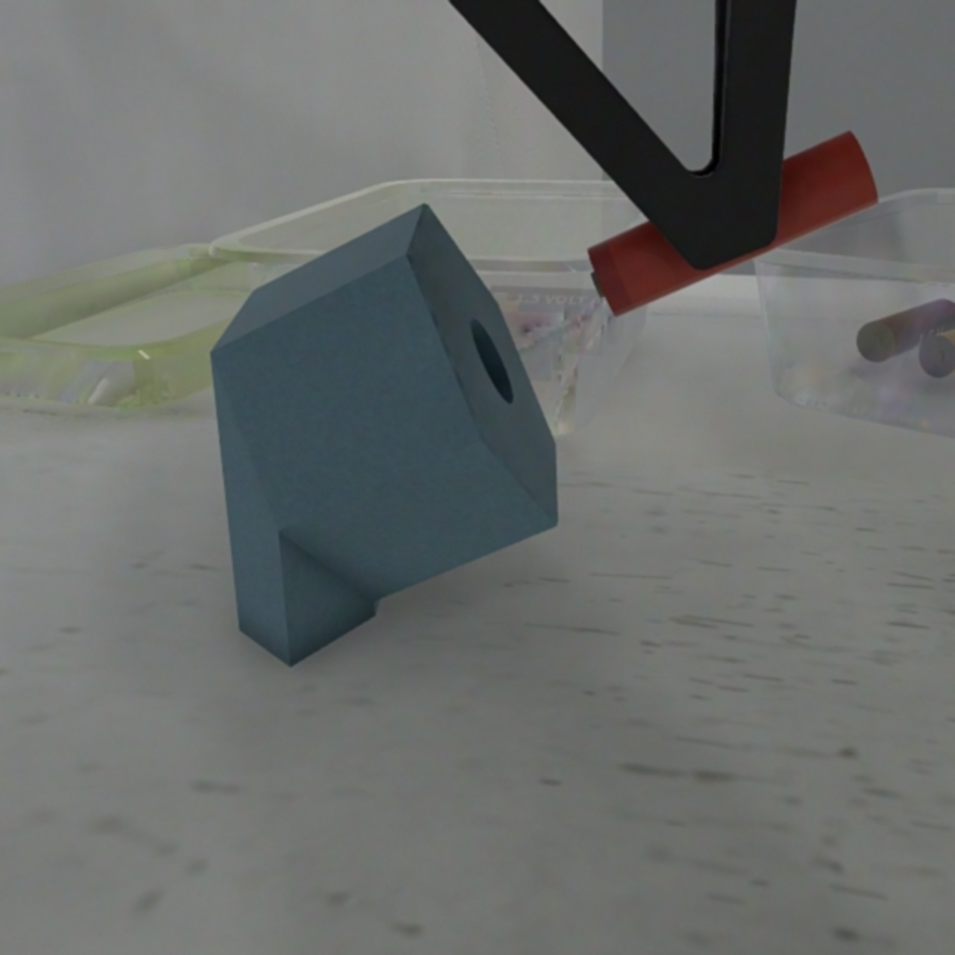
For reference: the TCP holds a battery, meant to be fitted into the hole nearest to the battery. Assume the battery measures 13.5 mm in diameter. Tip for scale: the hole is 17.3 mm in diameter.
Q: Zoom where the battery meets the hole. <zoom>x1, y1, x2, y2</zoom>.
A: <zoom>350, 0, 910, 560</zoom>
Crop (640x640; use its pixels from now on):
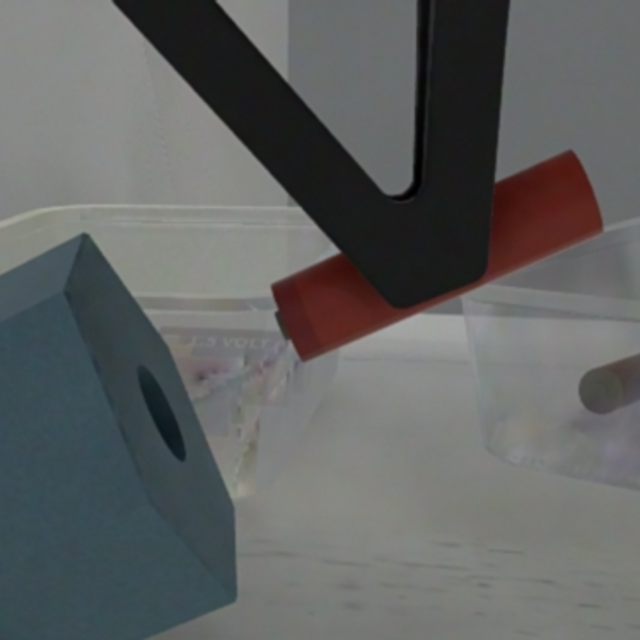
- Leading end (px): [280, 326]
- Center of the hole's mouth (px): [161, 412]
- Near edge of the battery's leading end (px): [276, 327]
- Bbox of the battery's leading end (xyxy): [263, 286, 297, 366]
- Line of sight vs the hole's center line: 78.4°
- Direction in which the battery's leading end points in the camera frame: [-0.90, 0.37, 0.24]
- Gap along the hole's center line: 22.8 mm
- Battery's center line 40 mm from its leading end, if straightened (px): [523, 213]
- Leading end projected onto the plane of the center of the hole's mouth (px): [152, 386]
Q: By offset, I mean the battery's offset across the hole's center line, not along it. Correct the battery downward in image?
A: Yes
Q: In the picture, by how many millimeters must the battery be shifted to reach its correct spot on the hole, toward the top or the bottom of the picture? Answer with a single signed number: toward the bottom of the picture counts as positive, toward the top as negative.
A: +4.5 mm
